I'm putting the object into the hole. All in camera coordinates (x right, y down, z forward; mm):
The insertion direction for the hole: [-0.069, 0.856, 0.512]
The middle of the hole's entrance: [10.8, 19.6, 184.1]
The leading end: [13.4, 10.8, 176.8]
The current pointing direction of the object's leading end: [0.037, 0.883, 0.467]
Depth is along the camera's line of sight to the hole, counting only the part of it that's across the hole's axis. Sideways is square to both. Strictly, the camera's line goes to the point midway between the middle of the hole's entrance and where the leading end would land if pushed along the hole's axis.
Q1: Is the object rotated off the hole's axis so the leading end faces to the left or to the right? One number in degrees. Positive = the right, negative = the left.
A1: 6.4

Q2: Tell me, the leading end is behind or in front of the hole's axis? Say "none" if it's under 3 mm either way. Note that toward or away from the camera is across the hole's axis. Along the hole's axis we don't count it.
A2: none

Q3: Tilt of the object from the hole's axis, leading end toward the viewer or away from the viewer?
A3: toward

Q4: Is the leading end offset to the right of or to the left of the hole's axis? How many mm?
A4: 2.0 mm right
